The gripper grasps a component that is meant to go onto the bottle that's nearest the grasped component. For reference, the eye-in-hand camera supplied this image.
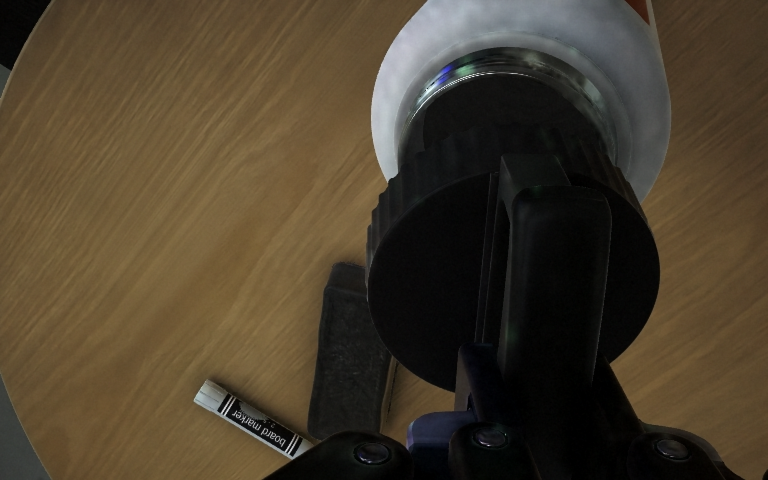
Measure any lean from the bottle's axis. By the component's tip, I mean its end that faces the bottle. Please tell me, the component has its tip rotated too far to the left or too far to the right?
Too far to the left.

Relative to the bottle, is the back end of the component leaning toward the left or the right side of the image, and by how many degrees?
Toward the right side, 14.4 degrees

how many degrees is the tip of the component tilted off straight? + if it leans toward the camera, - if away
+3.2°

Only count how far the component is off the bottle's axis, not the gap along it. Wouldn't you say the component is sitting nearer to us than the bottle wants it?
No

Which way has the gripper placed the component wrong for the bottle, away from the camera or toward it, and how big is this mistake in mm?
Away from the camera, 10 mm.

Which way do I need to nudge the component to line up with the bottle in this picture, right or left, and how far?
Left, 5 mm

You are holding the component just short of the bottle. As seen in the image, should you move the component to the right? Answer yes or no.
No

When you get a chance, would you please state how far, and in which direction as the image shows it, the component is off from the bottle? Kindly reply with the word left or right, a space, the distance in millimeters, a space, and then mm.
right 5 mm
